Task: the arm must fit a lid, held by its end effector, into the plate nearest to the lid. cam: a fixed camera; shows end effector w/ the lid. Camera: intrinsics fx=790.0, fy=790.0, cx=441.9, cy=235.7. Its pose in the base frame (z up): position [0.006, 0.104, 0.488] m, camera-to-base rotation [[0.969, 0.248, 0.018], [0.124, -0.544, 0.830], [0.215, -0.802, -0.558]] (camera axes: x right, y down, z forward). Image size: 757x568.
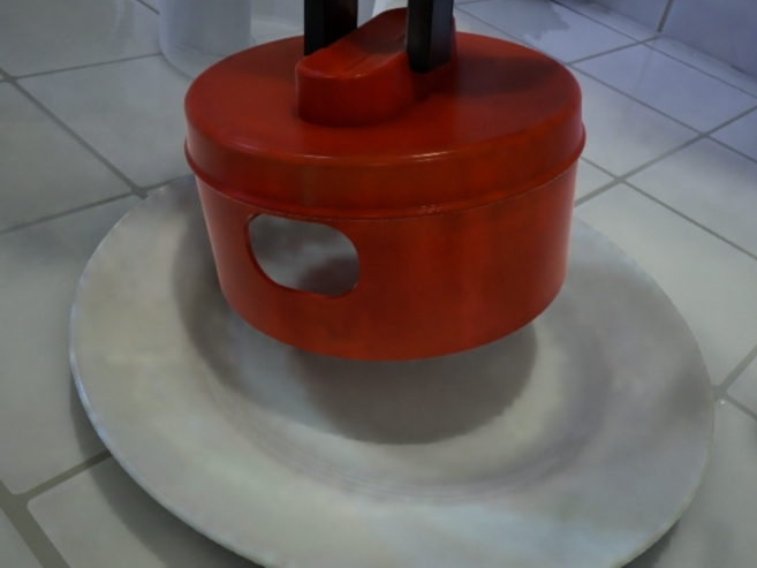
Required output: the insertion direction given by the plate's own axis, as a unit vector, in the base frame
[0.00, 0.00, -1.00]
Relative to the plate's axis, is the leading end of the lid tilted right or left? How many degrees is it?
13.7 degrees right
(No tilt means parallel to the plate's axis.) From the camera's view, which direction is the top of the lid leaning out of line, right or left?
Left
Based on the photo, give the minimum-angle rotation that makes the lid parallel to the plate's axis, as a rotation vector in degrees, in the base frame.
[4, 14, 0]
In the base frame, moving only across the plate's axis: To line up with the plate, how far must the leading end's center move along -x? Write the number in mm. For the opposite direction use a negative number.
-7.7
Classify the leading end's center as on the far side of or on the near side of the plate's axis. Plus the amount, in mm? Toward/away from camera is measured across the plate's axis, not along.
9.2 mm to the far side
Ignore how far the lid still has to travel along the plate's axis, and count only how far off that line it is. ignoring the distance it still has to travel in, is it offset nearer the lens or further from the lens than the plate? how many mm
further from the lens, 9.2 mm
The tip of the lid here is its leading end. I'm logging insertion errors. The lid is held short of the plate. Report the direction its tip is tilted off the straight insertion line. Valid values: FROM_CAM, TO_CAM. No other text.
TO_CAM
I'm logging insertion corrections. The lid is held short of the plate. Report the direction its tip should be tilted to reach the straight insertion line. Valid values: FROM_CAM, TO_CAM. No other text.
FROM_CAM
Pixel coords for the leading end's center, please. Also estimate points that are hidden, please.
(396, 251)
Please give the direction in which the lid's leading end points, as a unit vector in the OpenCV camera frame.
[0.01, 0.87, 0.49]
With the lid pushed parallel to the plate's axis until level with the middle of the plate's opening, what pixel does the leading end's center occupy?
(388, 284)
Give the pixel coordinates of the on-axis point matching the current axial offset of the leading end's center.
(413, 272)
